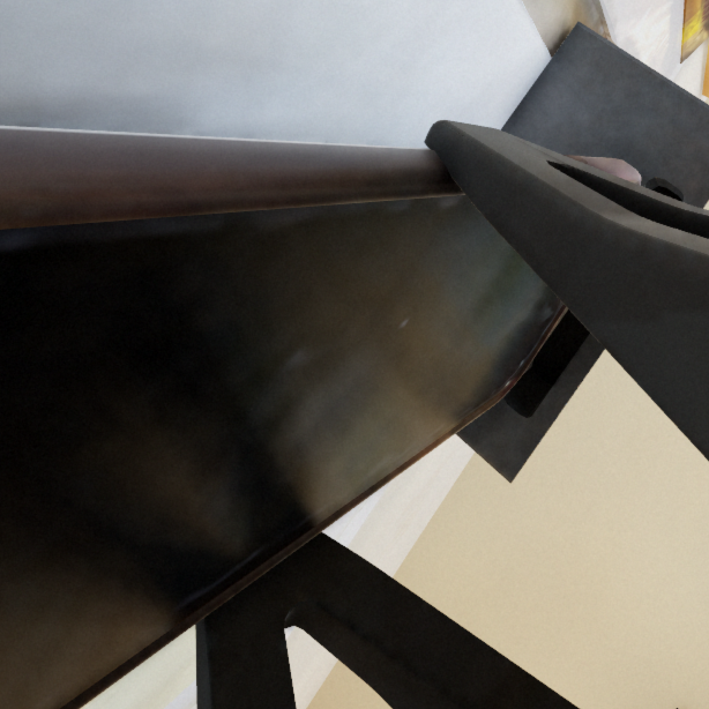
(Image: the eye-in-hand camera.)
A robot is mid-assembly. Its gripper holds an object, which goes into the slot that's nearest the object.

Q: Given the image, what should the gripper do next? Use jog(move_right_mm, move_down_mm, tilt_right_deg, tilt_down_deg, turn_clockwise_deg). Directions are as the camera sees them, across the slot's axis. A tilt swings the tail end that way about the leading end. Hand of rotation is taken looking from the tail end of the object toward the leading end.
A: jog(5.5, 5.0, 13, -6, 0)
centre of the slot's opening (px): (591, 295)
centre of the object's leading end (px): (568, 278)
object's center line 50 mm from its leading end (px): (459, 326)
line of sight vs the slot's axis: 10.7 degrees
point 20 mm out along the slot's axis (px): (579, 304)
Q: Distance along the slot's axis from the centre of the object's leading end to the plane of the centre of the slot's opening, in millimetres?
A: Hard to tell from nearly end-on: roughly 2 to 20 mm. A side view would help.
